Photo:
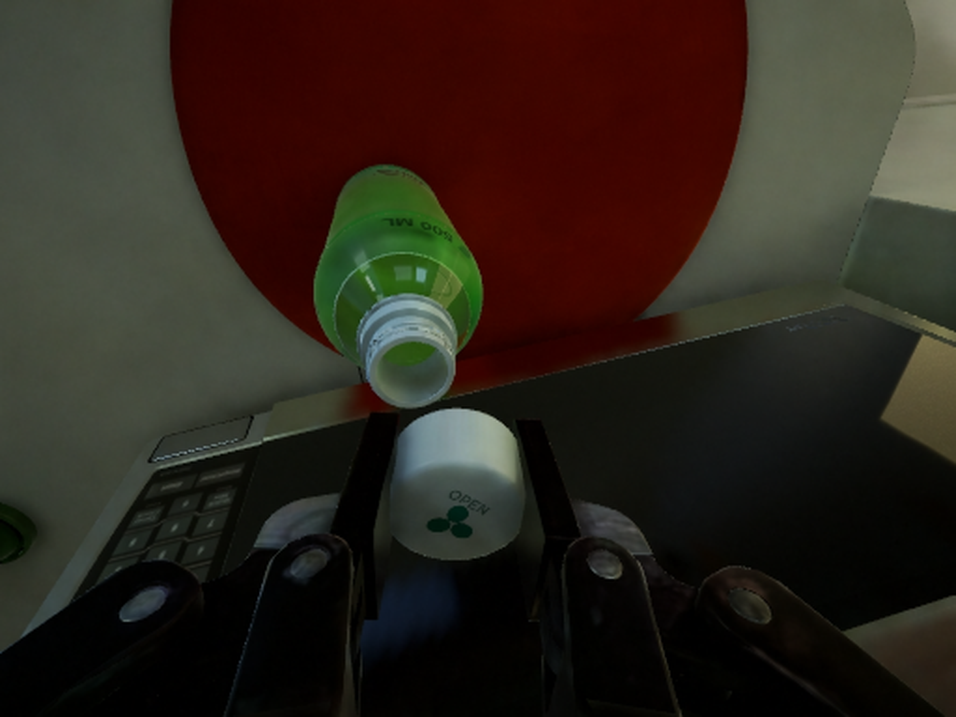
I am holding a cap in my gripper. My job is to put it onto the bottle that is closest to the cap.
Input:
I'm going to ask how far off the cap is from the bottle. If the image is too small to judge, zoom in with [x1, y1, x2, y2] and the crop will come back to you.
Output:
[270, 290, 560, 580]
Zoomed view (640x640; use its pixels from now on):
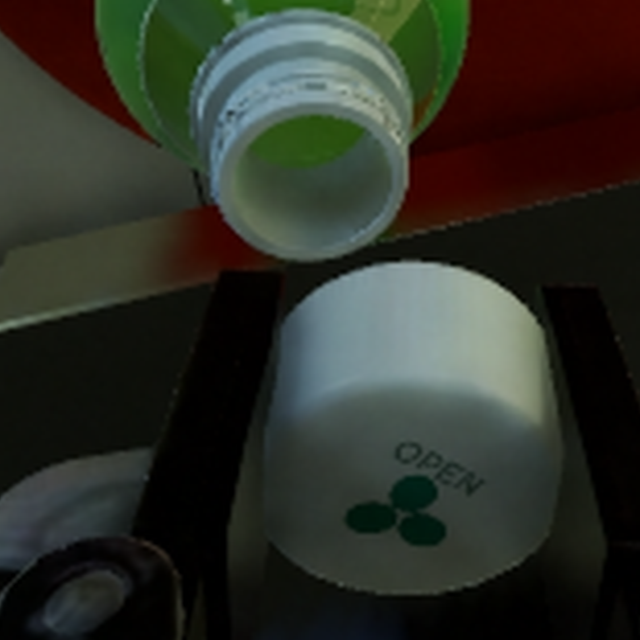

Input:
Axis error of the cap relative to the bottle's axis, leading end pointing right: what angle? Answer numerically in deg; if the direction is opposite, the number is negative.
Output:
10

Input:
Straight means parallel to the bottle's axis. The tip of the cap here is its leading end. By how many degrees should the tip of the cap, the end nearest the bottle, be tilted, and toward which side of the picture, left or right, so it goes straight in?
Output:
10° to the left

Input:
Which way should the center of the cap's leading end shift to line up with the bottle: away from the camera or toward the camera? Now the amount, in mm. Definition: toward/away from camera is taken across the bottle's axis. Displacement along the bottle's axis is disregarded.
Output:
Toward, 5.3 mm

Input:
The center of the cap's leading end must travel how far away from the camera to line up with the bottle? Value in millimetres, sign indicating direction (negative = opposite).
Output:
-5.3
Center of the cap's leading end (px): [411, 368]
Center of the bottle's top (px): [314, 185]
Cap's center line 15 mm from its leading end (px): [409, 479]
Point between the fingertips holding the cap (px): [410, 349]
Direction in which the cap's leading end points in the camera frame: [-0.03, -0.50, 0.87]
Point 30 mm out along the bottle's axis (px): [336, 334]
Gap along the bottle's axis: 31.8 mm
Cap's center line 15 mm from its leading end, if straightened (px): [437, 477]
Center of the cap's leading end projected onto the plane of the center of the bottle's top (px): [372, 207]
